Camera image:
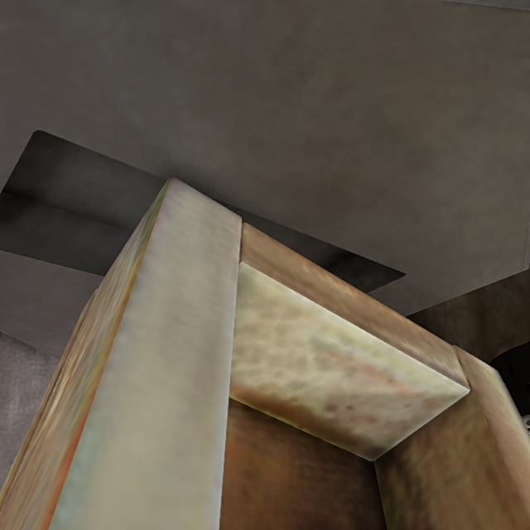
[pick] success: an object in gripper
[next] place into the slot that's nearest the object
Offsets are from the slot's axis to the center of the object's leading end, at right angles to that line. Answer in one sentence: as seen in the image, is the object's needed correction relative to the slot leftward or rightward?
Its needed correction is leftward.
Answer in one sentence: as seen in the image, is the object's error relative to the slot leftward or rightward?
Its error is rightward.
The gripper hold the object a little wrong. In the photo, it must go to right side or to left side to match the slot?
Left side
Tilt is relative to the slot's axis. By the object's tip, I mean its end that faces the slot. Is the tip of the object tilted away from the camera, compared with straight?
Yes
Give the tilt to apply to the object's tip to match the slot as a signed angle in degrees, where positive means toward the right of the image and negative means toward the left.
-2°
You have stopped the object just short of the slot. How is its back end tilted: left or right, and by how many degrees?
Left, 2°
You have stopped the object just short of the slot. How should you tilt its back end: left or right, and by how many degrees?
Right, 2°
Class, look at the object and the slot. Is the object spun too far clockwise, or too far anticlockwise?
anticlockwise
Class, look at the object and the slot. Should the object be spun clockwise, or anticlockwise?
clockwise
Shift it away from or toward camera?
Toward
